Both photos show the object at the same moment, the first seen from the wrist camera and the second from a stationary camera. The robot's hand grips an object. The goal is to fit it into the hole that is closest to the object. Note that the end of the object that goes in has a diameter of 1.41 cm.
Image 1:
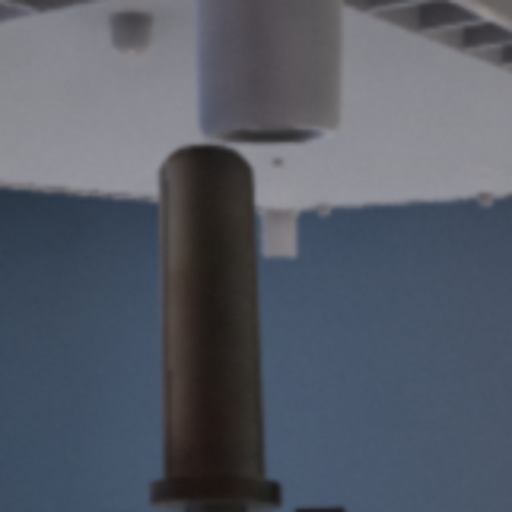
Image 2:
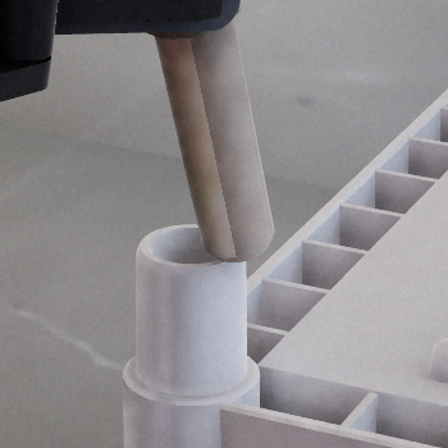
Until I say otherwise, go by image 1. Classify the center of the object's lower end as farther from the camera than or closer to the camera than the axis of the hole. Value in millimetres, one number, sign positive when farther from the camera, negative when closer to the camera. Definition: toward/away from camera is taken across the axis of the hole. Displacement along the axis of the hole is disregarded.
+4.7
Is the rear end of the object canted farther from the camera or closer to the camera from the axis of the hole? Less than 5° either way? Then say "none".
closer
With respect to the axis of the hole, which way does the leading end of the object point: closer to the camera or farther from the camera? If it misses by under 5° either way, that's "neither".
farther
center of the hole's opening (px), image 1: [270, 135]
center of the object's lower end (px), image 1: [205, 156]
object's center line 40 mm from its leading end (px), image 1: [203, 427]
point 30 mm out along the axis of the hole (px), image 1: [273, 346]
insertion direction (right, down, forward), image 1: [-0.02, -1.00, -0.10]
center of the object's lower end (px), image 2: [238, 248]
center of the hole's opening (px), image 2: [191, 245]
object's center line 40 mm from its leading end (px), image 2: [198, 56]
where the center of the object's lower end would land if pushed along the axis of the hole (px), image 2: [238, 258]
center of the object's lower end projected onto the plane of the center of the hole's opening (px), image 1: [205, 141]
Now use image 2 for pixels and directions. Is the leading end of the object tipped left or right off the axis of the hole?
right
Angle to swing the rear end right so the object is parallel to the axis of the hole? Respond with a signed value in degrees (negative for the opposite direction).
+10
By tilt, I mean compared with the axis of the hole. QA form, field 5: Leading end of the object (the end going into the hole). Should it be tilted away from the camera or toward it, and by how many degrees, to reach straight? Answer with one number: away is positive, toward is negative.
-7°
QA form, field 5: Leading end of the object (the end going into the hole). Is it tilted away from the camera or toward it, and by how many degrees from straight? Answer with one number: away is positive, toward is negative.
7°
